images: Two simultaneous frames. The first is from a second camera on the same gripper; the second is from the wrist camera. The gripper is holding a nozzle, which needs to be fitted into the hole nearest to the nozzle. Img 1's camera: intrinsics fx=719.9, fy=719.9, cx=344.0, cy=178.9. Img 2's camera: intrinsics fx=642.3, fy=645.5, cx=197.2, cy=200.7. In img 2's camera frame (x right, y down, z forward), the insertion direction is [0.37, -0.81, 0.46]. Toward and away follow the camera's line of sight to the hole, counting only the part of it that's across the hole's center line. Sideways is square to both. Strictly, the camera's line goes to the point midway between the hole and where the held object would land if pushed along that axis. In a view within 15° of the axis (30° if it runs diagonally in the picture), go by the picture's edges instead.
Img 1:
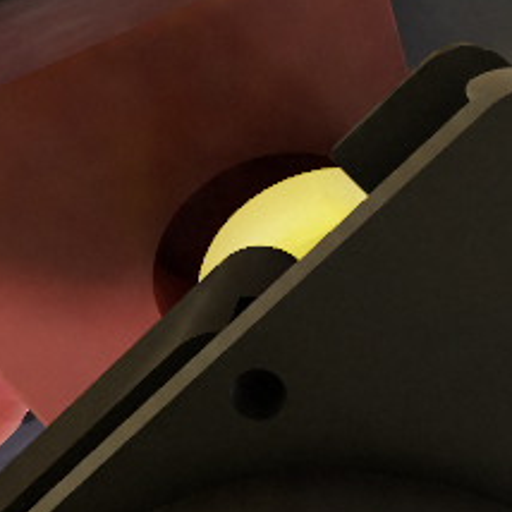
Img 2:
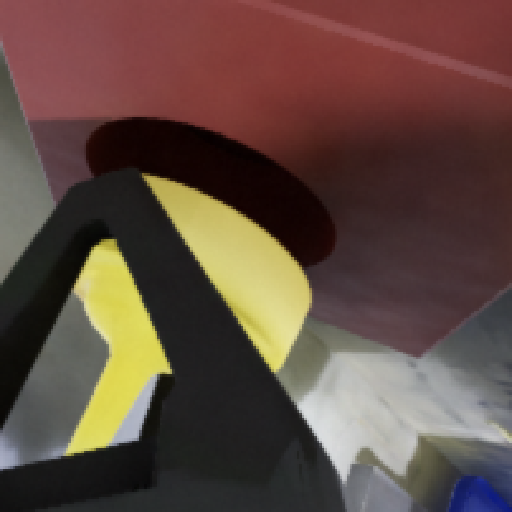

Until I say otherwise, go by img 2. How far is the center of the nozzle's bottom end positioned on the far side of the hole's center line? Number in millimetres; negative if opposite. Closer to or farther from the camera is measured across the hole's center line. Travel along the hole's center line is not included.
+6.7
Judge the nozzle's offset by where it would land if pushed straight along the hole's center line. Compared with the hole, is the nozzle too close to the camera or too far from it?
Too far
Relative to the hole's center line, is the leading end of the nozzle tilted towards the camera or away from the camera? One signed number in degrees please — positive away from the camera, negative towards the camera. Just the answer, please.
+1
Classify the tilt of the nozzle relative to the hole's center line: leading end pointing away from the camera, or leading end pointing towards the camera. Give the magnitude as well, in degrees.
1° away
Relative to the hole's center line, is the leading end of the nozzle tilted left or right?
right
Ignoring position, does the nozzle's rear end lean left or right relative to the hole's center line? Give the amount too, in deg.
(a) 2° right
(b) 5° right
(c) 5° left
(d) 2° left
c
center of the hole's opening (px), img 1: (279, 267)
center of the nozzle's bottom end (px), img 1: (319, 273)
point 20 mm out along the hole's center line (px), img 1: (309, 323)
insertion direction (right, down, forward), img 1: [-0.38, -0.48, 0.79]
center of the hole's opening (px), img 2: (205, 203)
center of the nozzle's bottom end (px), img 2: (193, 252)
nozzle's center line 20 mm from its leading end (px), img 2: (151, 328)
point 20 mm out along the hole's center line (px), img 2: (170, 281)
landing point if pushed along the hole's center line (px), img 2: (208, 219)
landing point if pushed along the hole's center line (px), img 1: (305, 250)
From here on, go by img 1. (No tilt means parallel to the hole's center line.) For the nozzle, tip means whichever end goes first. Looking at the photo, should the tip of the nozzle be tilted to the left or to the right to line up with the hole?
To the left.
